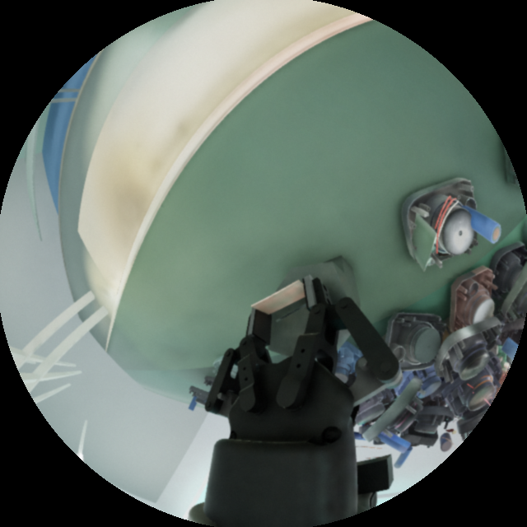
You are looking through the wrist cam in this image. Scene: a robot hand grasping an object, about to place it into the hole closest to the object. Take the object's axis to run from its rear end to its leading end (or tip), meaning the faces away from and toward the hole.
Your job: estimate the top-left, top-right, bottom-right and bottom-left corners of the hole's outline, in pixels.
(279, 318), (321, 293), (322, 295), (279, 320)
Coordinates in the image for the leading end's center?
(289, 304)
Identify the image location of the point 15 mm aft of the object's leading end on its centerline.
(280, 299)
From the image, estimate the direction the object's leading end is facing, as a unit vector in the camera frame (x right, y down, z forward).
[0.66, 0.45, 0.61]
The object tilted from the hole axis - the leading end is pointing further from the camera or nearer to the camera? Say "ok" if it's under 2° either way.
Further
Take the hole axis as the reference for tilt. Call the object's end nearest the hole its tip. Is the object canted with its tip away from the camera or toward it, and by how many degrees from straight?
Tip away from the camera, 8°
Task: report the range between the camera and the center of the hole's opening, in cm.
17.7 cm
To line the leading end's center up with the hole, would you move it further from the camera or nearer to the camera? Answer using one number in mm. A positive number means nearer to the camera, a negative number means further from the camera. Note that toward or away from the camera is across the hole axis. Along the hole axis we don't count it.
+4
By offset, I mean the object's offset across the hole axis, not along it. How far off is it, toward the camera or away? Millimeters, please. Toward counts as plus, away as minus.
-4 mm
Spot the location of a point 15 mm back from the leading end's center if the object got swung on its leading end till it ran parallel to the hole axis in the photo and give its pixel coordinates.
(278, 298)
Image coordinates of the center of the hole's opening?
(299, 308)
